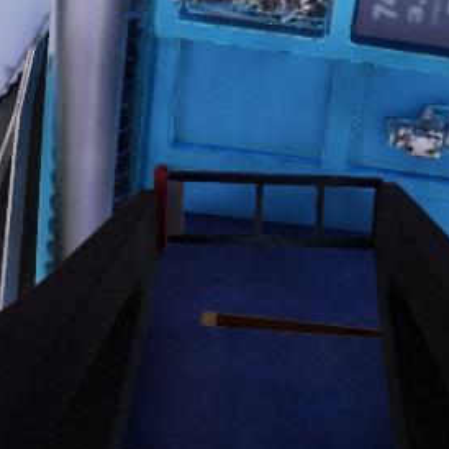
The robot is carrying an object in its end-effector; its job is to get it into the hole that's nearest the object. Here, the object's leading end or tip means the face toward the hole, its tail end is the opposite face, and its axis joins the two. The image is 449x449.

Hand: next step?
Tilt the object's tail end 5° right, pivoting on its leading end. Shift the object 11.8 mm right and 11.9 mm away from the camera. Then slide it straight in.
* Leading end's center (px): (266, 252)
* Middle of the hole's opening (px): (314, 330)
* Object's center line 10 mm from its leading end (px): (268, 202)
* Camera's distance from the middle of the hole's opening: 14.5 cm
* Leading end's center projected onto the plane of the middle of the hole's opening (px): (249, 363)
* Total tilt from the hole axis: 5°
